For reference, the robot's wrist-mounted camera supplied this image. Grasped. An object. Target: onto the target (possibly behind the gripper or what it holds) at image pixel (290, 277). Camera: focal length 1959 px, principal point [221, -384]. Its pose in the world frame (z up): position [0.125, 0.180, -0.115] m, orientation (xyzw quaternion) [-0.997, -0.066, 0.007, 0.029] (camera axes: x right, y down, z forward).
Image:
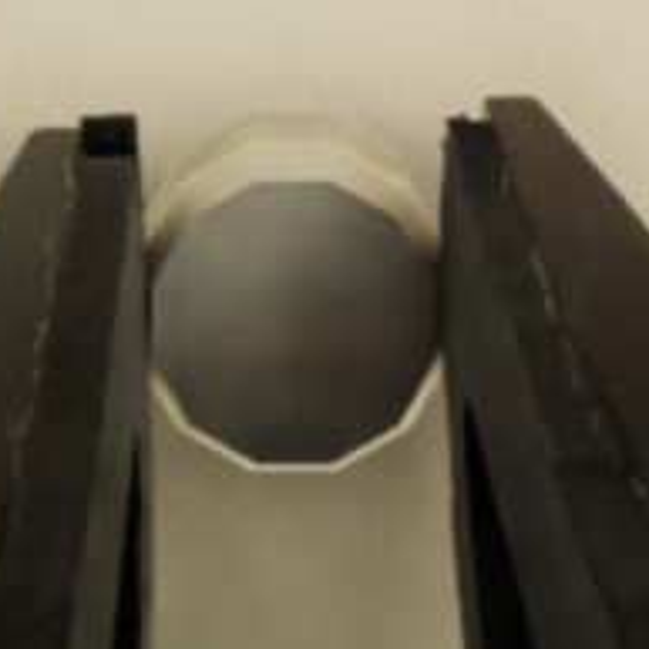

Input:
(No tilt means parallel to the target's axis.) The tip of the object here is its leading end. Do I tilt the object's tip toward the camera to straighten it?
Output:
No.
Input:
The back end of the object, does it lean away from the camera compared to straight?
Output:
Yes
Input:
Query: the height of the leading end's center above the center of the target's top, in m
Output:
0.0033
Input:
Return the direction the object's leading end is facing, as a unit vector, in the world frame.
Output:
[-0.01, 0.06, -1.00]
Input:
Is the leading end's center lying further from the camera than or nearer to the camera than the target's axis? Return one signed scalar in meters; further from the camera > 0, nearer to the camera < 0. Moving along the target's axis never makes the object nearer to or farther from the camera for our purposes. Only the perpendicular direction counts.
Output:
-0.0002
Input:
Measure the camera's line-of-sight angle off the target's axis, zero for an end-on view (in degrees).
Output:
15
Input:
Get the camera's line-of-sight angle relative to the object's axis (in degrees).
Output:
19
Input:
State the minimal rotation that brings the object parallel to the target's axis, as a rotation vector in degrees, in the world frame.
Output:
[-4, -1, 0]
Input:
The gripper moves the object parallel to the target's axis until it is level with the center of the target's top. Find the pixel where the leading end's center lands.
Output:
[289, 273]
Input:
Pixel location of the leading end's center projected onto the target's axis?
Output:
[292, 295]
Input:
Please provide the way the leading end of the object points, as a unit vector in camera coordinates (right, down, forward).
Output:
[0.01, 0.00, 1.00]
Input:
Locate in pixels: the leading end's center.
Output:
[291, 290]
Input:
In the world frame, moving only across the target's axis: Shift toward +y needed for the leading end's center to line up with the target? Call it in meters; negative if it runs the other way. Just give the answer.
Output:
-0.0002
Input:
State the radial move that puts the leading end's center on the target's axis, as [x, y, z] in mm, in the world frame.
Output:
[0.1, -0.2, 0.0]
